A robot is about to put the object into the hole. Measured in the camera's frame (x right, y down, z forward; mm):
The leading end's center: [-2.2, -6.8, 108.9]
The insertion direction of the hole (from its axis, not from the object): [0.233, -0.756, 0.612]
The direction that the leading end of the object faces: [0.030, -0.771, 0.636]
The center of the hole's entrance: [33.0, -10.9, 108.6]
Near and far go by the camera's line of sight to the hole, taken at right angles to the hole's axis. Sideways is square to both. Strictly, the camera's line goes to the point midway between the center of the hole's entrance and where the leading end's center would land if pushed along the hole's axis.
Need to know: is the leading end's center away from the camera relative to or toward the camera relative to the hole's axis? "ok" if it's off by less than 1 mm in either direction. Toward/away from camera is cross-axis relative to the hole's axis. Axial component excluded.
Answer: away
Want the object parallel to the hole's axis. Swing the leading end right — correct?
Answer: yes
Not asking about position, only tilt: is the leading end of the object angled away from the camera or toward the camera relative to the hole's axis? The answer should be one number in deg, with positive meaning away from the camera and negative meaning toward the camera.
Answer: +1
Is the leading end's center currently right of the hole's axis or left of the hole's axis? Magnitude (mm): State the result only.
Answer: 33.4 mm left
